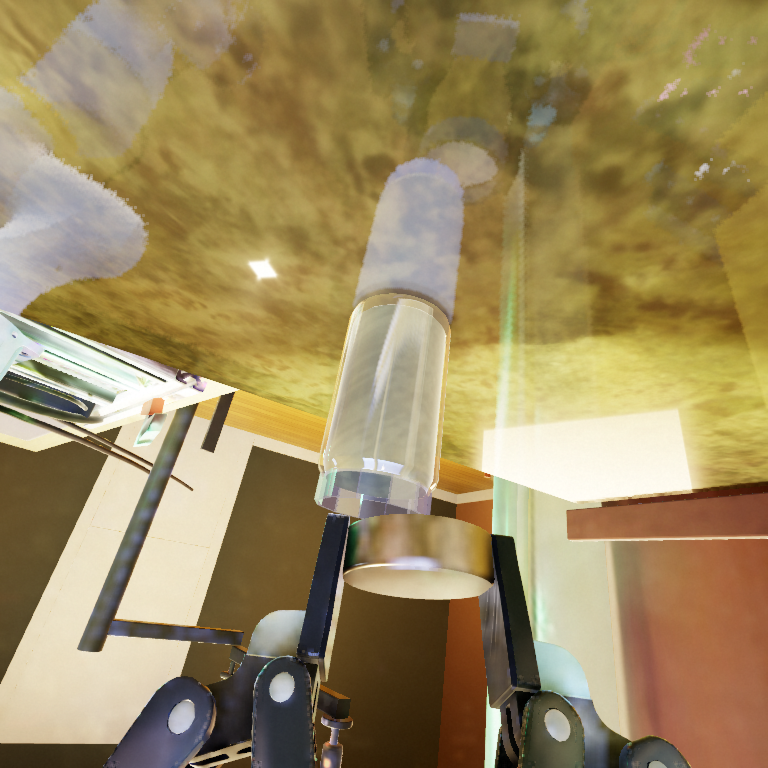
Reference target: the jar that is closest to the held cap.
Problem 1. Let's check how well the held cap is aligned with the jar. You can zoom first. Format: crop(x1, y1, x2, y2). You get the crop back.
crop(290, 380, 640, 730)
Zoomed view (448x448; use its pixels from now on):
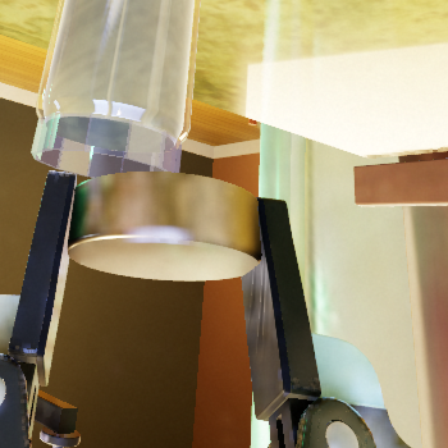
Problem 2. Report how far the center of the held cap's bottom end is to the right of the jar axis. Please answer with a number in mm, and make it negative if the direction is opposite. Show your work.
Leading end at (162, 204), jar at (104, 169)
Gap along the axis ≈ 7.1 mm
Pushed straight on, it lands at (166, 174)
Its miss has a component of 62.1 px to the right
Scale that way ≈ 3.94 px/mm
Offset = 62.1 / 3.94 = 15.8 mm
So: 15.8
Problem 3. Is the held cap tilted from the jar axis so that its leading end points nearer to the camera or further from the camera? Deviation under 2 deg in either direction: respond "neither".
Further
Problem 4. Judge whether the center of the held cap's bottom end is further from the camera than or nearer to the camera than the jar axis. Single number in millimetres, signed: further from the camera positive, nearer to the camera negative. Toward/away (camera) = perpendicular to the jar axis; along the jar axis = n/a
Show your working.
Leading end at (162, 204), jar at (104, 169)
Gap along the axis ≈ 7.1 mm
Pushed straight on, it lands at (166, 174)
Its miss has a component of 4.9 px nearer to the camera
Scale that way ≈ 0.65 px/mm
Offset = 4.9 / 0.65 = 7.5 mm
So: -7.5
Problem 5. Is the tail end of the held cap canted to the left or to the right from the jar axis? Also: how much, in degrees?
Right, 5 deg
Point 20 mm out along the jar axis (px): (90, 252)
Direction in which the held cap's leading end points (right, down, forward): [0.07, -0.79, 0.61]
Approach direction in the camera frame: [0.15, -0.88, 0.44]
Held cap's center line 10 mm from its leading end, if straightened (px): (157, 249)
